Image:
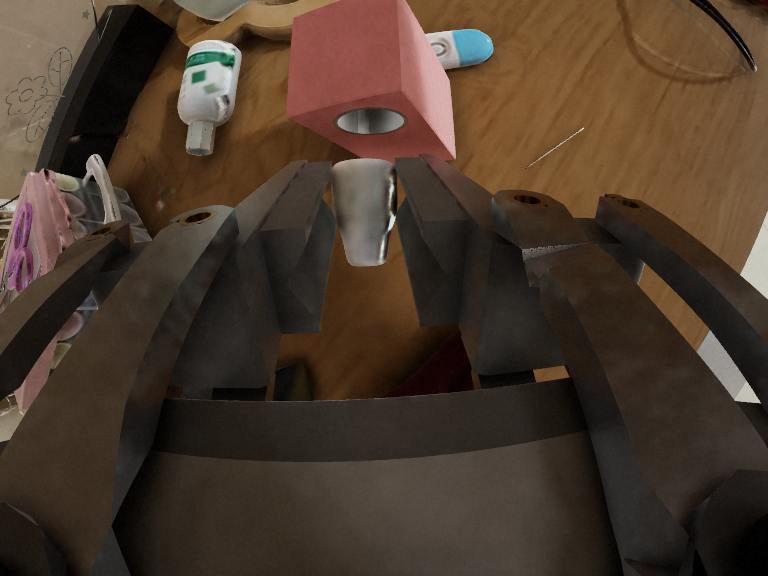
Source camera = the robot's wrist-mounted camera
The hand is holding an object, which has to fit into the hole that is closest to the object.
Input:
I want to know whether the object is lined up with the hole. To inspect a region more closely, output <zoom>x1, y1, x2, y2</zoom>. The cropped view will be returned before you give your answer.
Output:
<zoom>250, 90, 480, 320</zoom>
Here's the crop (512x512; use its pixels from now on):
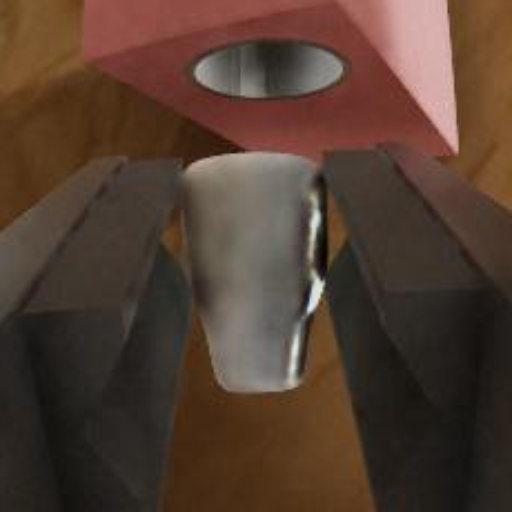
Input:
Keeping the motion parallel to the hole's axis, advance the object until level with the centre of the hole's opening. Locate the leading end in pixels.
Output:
(250, 66)
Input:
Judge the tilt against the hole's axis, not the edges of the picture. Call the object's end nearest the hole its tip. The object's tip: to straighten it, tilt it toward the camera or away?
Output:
Away, by 2°.
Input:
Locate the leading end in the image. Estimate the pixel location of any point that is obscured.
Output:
(252, 166)
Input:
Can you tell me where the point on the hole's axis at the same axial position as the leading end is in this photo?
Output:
(271, 171)
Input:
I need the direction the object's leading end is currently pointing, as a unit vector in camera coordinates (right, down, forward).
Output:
[-0.02, -0.99, -0.10]
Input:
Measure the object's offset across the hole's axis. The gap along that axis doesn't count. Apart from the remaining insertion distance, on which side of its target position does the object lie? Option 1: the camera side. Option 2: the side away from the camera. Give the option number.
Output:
1
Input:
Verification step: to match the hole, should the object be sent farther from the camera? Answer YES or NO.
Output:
YES
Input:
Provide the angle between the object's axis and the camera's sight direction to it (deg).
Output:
76°
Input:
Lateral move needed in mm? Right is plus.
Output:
2 mm
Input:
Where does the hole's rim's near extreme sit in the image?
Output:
(269, 42)
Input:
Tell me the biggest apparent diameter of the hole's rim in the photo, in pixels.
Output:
148 px
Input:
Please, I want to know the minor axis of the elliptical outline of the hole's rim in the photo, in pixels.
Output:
54 px
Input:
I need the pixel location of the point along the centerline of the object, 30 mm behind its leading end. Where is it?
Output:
(257, 389)
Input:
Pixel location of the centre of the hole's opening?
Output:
(268, 72)
